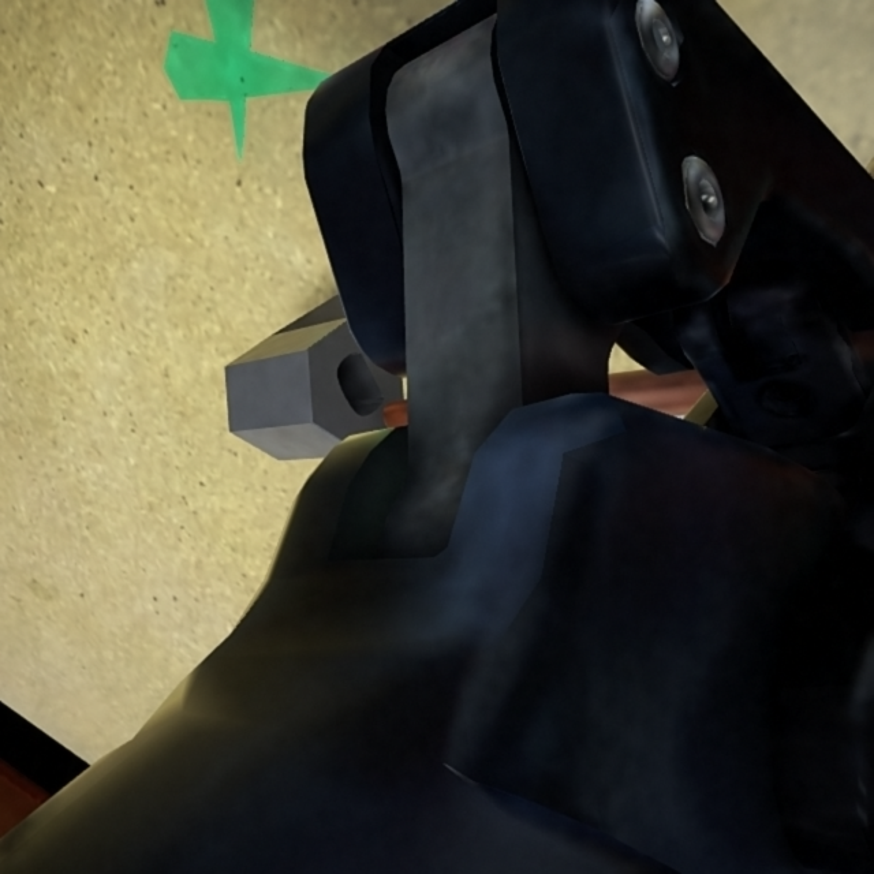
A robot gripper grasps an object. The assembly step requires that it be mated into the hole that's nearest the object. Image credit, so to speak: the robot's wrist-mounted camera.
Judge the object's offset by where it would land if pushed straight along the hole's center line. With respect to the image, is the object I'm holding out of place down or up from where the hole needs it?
down

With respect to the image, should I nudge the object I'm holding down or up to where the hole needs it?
up

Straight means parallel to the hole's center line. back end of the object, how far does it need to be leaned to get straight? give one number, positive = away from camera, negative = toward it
+6°

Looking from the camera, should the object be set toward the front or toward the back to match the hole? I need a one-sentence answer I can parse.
It should be set toward the front.
